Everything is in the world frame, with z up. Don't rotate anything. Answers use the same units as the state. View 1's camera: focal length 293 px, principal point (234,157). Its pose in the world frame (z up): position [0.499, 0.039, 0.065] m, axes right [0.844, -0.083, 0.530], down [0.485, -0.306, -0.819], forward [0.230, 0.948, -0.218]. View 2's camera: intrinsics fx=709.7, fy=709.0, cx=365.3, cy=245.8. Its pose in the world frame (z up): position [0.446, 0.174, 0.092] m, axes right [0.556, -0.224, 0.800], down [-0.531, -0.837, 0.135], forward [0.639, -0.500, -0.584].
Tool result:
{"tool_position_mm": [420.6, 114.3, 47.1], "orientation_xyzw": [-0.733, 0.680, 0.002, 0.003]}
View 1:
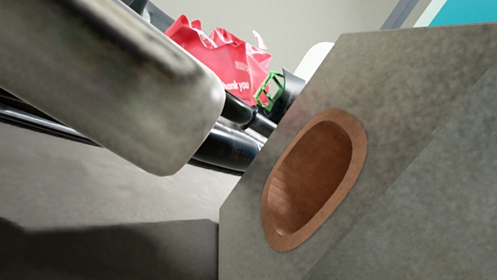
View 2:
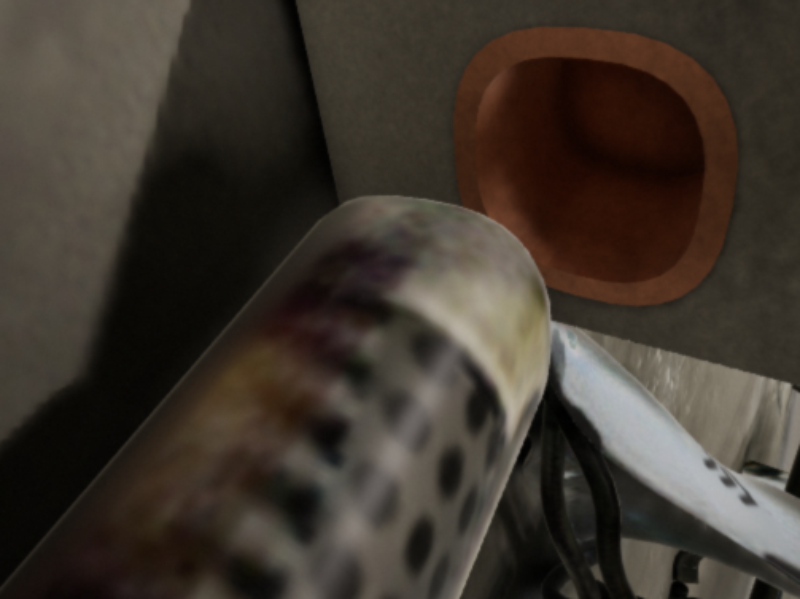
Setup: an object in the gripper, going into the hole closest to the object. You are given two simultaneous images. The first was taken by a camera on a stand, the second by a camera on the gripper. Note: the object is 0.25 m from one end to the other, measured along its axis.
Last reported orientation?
[-0.733, 0.680, 0.002, 0.003]
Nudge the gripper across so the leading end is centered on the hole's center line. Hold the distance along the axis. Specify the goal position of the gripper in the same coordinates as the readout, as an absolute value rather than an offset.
[420.6, 113.3, 52.4]
